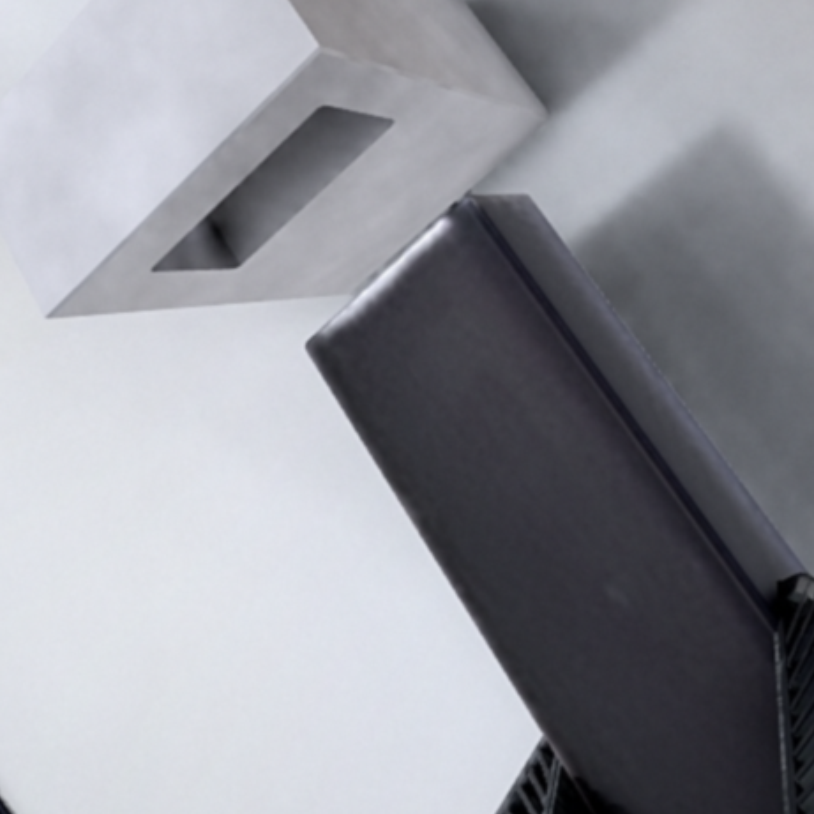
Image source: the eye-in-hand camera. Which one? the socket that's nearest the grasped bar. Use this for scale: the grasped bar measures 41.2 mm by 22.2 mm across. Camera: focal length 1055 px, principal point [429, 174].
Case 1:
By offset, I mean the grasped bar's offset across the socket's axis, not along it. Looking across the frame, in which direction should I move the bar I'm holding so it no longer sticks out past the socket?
To the left.
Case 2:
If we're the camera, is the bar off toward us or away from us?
away from us
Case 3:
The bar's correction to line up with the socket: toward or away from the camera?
Toward
